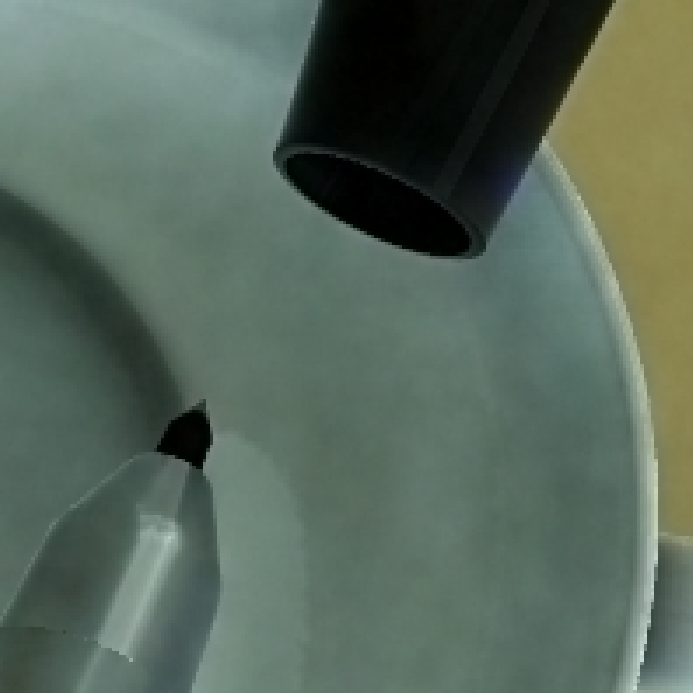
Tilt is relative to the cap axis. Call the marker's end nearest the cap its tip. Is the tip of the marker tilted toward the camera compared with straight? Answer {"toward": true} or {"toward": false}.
{"toward": false}
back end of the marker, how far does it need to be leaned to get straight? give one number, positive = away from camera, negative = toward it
+21.6°
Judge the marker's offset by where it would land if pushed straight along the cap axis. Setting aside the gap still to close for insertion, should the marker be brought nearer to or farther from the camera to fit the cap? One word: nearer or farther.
farther
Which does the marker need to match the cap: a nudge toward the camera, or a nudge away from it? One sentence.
It needs a nudge away from the camera.
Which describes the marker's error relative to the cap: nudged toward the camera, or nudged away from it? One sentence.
It's nudged toward the camera.
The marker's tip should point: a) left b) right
b
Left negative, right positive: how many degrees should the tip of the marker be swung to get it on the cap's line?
3.3°
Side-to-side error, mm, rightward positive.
-4.6 mm
